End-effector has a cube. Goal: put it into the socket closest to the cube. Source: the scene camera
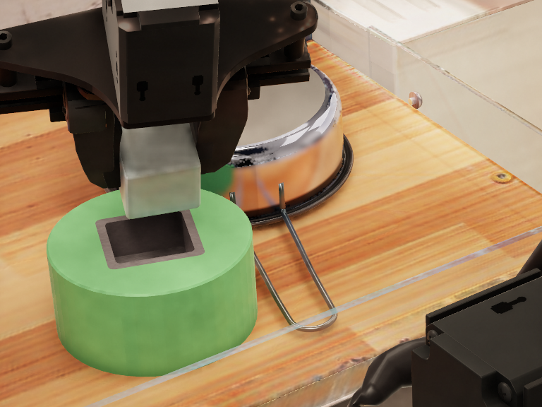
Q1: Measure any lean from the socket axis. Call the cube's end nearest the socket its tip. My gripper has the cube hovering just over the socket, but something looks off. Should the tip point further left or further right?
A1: Further right.

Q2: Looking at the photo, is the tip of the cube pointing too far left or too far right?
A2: It's pointing too far left.

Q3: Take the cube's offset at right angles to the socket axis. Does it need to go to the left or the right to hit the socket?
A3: left

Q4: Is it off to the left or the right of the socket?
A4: right

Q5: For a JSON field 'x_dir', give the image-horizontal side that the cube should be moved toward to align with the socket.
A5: left

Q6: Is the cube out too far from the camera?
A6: Yes

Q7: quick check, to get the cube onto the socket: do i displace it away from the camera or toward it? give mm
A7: toward the camera, 4.1 mm

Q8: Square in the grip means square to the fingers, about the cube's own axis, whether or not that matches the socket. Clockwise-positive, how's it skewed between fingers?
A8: -3.5°

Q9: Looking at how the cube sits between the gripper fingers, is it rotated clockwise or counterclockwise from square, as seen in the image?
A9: Counterclockwise

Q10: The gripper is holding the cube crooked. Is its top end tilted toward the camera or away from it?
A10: toward

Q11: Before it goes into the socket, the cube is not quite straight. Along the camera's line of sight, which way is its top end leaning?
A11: Toward the camera
